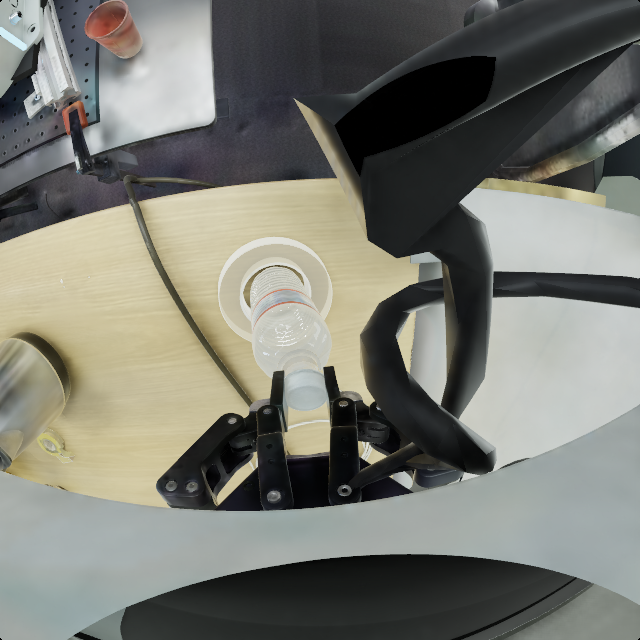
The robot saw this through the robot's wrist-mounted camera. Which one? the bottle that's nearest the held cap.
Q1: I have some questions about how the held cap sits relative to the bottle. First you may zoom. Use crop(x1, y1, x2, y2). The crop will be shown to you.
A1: crop(250, 330, 350, 430)
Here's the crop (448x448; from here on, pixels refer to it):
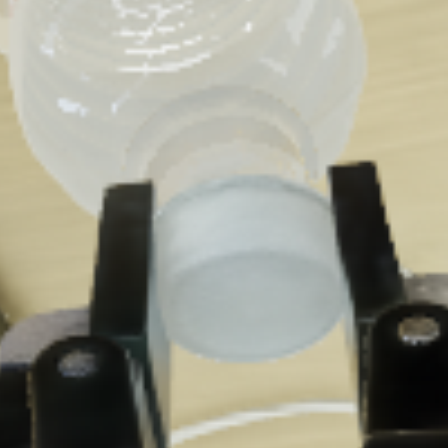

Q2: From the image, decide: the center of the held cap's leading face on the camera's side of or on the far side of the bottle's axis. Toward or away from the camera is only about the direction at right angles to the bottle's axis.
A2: Camera's side

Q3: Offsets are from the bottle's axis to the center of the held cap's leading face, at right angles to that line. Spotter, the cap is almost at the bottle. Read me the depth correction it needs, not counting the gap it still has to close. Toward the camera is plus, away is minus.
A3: -2 mm

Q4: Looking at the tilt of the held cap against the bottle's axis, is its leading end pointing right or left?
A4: Right

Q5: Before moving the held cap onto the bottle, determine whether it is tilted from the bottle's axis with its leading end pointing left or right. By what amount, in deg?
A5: Right, 9 deg

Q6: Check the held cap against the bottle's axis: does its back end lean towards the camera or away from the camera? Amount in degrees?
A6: Away, 13 deg

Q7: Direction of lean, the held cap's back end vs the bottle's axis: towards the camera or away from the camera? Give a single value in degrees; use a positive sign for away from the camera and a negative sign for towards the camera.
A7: +13
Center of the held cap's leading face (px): (245, 242)
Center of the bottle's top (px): (233, 214)
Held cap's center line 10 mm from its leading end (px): (250, 298)
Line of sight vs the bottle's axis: 35 deg
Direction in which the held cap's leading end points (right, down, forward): [-0.10, -0.62, 0.78]
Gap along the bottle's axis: 1.1 cm
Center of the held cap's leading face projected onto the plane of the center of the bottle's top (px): (232, 202)
